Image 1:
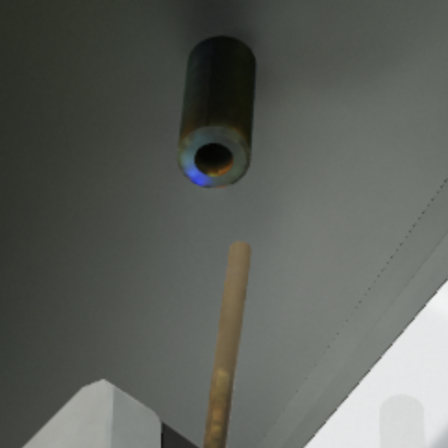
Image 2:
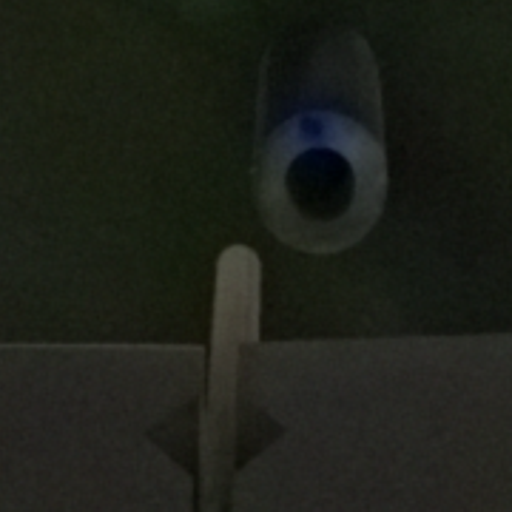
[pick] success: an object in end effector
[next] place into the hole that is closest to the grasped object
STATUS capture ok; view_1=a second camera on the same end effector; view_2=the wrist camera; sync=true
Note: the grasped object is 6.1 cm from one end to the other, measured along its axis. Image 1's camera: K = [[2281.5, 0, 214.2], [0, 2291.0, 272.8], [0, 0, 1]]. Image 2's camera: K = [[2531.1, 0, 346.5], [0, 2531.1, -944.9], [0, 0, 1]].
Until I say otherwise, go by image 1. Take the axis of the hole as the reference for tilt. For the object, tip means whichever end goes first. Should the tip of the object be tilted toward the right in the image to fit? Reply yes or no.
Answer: no
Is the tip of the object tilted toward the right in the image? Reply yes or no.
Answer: yes
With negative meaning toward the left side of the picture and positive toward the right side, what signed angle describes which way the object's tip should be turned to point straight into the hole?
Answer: -2°
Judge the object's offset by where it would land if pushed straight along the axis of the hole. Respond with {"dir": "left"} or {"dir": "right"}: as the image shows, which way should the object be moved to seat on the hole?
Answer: {"dir": "left"}
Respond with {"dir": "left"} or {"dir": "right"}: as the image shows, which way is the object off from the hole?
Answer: {"dir": "right"}
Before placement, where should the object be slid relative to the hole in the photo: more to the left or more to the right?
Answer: It should be slid more to the left.
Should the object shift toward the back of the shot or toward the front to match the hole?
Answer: Toward the front
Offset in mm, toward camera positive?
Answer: -2 mm
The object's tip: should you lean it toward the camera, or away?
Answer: away
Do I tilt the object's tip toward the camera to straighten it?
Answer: No.
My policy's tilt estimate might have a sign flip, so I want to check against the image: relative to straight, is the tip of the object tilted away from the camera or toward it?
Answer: The tip is tilted toward the camera.
